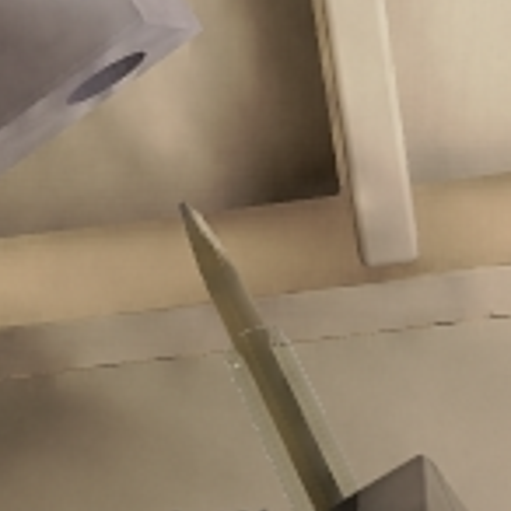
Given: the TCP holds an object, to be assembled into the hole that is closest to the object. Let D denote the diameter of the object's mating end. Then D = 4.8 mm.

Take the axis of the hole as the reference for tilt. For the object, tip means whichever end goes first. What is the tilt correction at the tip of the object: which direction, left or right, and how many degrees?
Left, 6°

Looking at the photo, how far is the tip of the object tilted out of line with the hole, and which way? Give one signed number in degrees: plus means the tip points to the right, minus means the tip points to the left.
6°

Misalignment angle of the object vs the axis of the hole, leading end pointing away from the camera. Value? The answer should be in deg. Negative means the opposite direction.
27

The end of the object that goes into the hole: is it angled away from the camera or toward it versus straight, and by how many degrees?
Away from the camera, 27°

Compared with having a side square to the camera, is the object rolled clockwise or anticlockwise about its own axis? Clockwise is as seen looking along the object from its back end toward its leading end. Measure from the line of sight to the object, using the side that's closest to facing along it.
anticlockwise

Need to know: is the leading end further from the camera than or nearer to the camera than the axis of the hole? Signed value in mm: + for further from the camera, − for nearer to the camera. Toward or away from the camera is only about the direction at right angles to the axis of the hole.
0.0
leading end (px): [189, 208]
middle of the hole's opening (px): [106, 78]
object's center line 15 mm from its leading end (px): [263, 366]
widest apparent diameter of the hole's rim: 93 px
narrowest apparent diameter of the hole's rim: 19 px
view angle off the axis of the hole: 78°
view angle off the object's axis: 56°
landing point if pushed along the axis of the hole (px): [106, 78]
